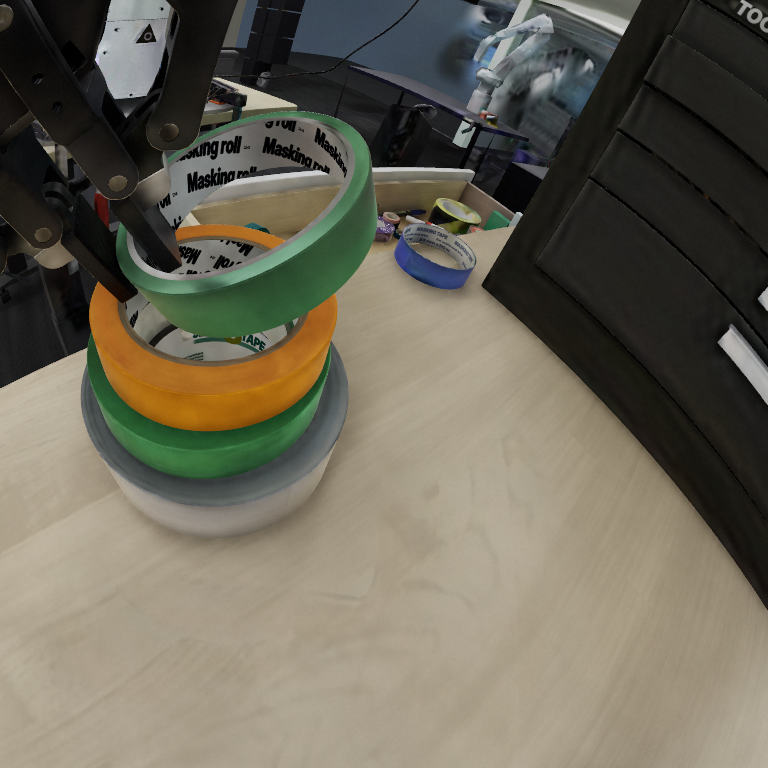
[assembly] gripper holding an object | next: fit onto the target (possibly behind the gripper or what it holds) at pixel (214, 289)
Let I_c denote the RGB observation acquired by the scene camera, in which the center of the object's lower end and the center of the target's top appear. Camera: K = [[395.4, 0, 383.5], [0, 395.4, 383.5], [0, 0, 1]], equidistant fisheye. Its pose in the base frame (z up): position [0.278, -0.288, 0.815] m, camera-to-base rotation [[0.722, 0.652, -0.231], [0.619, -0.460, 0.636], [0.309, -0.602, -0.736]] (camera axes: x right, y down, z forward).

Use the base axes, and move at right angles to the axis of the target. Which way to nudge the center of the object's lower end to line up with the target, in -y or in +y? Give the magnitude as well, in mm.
-y, 12.5 mm

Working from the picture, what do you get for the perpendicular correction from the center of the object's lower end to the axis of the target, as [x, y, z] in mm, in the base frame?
[-7.2, -12.5, 0.0]

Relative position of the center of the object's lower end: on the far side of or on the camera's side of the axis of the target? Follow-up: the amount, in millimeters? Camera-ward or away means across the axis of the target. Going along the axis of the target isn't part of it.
Far side, 1.4 mm

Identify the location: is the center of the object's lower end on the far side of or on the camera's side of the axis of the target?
Far side

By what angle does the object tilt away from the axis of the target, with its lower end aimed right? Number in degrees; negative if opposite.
+25

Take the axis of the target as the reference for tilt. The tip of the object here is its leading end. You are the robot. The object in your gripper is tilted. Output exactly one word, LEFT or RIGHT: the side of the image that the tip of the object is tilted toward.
RIGHT

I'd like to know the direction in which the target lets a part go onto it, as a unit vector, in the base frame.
[0.00, 0.00, -1.00]

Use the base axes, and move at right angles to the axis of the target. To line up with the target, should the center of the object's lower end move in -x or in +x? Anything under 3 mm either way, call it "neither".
-x

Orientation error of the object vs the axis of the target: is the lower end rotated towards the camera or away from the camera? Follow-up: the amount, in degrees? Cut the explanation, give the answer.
Away, 13 degrees

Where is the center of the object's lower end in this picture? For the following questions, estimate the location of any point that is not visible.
(255, 230)

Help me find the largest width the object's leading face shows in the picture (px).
242 px

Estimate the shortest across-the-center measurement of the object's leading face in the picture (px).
159 px

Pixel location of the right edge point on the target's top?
(337, 295)

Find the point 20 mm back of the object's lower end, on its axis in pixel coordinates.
(237, 191)

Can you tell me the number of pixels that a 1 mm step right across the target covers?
2.4

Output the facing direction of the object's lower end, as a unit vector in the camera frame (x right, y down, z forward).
[0.07, 0.37, 0.93]

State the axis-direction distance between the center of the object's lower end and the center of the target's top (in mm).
28.3 mm

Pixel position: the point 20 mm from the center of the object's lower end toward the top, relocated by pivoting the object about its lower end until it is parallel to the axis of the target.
(262, 182)

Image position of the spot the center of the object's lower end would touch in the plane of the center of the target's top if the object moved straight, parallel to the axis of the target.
(248, 288)
